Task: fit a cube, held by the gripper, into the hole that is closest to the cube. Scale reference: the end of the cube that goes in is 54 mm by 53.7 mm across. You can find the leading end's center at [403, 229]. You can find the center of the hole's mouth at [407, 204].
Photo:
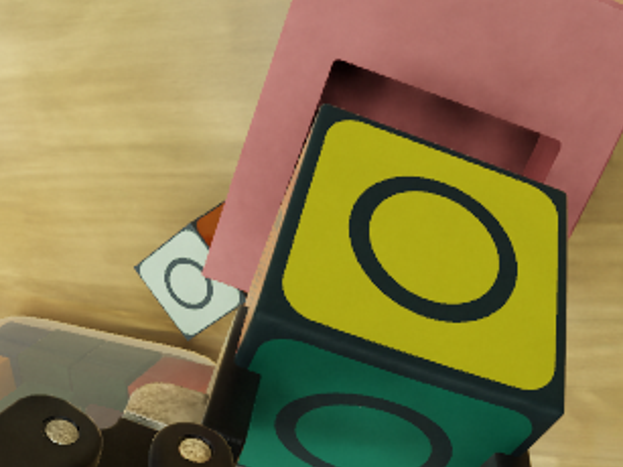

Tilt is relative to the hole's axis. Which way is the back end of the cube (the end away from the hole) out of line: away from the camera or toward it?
Away from the camera
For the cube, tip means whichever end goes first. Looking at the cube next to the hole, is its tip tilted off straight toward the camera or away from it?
Its tip is tilted off toward the camera.
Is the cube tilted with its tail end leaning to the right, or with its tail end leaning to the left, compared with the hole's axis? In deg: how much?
left, 5 degrees
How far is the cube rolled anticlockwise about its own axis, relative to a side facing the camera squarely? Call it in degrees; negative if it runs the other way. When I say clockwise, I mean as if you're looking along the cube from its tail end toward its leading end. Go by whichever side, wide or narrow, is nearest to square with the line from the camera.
-13
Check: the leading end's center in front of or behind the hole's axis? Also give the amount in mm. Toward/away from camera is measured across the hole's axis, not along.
in front, 0.2 mm
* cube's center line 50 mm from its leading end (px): [365, 423]
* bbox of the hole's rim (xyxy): [260, 57, 564, 331]
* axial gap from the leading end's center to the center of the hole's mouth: 12.9 mm
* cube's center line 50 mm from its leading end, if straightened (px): [394, 368]
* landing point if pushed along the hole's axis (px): [405, 203]
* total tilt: 18 degrees
